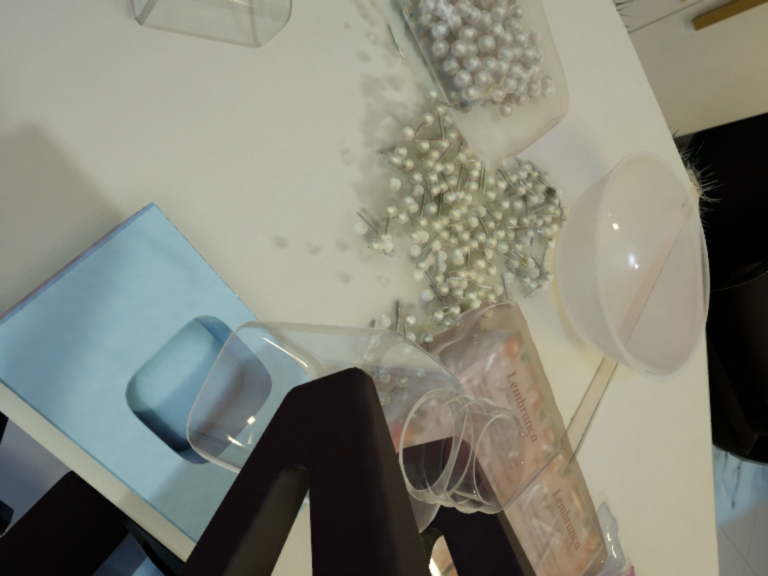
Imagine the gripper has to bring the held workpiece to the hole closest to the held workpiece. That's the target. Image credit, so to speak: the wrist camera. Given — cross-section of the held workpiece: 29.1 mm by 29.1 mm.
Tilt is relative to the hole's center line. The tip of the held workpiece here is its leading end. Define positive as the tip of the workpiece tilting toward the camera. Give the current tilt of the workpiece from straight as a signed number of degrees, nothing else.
9

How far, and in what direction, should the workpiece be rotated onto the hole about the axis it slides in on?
17 degrees clockwise

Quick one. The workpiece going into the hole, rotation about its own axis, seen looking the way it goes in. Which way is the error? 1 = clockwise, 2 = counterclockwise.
2

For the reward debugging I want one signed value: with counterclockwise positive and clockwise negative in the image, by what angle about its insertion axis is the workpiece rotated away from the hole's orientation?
17°
